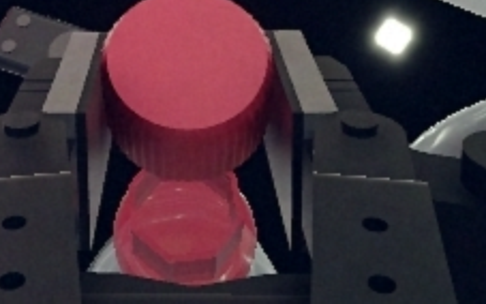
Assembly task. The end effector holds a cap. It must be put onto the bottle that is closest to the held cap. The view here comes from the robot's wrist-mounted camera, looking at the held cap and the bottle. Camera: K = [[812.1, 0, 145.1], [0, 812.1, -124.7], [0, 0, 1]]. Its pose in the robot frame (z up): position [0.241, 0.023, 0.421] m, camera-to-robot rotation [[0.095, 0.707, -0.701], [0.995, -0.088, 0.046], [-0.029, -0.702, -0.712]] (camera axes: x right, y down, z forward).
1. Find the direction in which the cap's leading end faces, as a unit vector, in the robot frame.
[-0.01, 0.02, -1.00]
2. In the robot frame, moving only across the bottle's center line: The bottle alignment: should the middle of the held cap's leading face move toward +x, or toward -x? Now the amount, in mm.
+x, 4.5 mm
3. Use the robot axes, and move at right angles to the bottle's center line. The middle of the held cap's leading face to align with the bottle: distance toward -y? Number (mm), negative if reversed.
0.8
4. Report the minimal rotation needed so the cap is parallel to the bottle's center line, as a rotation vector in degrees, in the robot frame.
[-1, -1, 0]
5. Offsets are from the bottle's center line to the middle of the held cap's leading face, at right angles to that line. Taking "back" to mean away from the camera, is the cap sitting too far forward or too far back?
too far back
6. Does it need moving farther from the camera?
No.
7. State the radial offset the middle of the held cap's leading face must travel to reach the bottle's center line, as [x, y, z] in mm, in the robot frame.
[4.5, -0.8, 0.0]
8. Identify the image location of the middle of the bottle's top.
(184, 202)
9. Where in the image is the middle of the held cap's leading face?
(187, 101)
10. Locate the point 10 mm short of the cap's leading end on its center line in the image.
(186, 72)
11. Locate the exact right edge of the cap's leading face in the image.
(270, 102)
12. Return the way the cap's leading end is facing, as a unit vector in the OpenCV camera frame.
[0.04, 0.69, 0.72]
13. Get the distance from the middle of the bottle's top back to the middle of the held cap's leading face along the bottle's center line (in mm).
33.9 mm
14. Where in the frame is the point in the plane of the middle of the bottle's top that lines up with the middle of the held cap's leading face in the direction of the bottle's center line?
(186, 181)
